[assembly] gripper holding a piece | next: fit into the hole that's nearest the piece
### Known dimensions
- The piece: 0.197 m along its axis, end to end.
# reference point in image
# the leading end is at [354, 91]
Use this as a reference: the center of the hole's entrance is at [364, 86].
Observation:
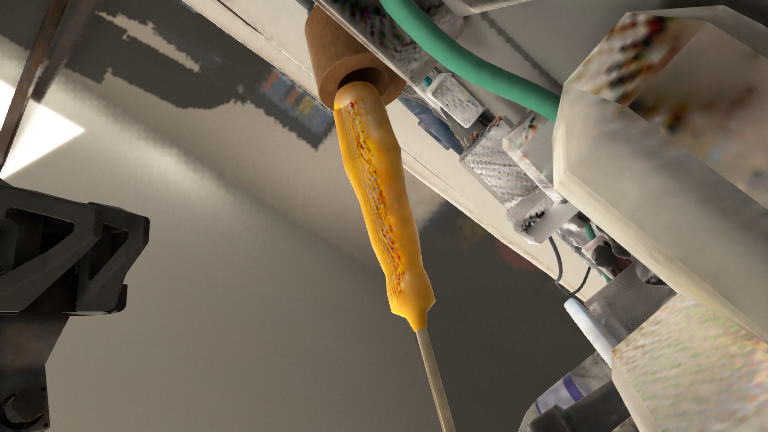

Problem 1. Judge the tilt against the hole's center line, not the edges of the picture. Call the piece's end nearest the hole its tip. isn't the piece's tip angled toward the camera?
no

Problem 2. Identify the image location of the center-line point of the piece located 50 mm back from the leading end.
[381, 194]

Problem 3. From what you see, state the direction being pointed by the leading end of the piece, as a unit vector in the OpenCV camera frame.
[-0.23, -0.87, 0.43]

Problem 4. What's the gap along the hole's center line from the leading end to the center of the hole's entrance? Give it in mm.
1.6 mm

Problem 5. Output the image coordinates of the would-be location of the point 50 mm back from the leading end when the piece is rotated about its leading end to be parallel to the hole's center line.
[383, 198]

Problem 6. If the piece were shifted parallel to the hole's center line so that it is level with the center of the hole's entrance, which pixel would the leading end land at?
[353, 88]
